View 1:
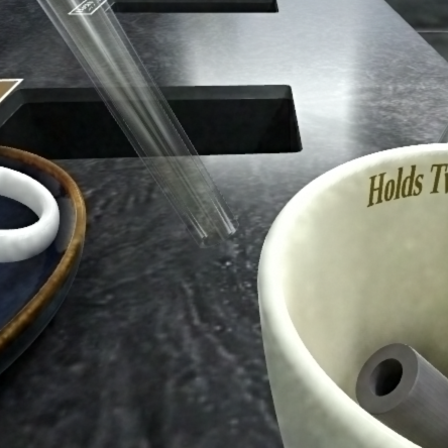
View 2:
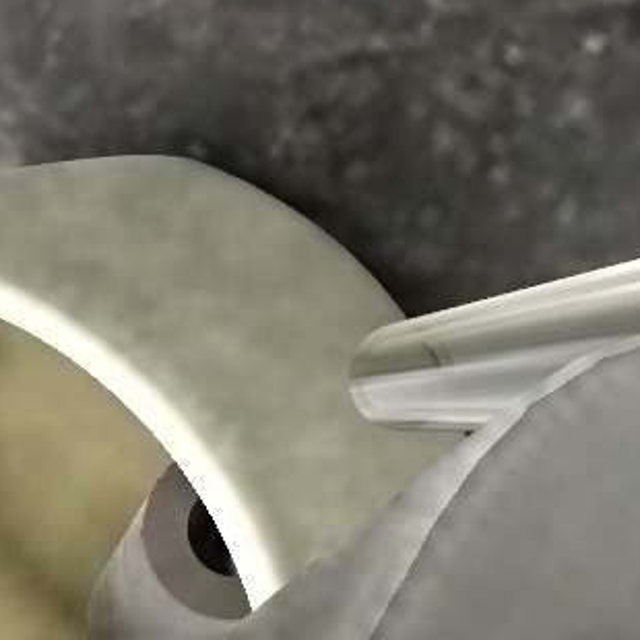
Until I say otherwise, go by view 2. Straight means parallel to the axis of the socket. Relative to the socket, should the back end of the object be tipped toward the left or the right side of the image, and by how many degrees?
Toward the right side, 3 degrees
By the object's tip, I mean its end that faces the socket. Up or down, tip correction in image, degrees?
Down 18°
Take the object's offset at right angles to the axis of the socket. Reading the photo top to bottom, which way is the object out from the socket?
Toward the bottom
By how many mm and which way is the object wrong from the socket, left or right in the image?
4 mm right
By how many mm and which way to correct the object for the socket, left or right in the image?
4 mm left
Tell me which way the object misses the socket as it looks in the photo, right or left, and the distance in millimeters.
Right, 4 millimeters
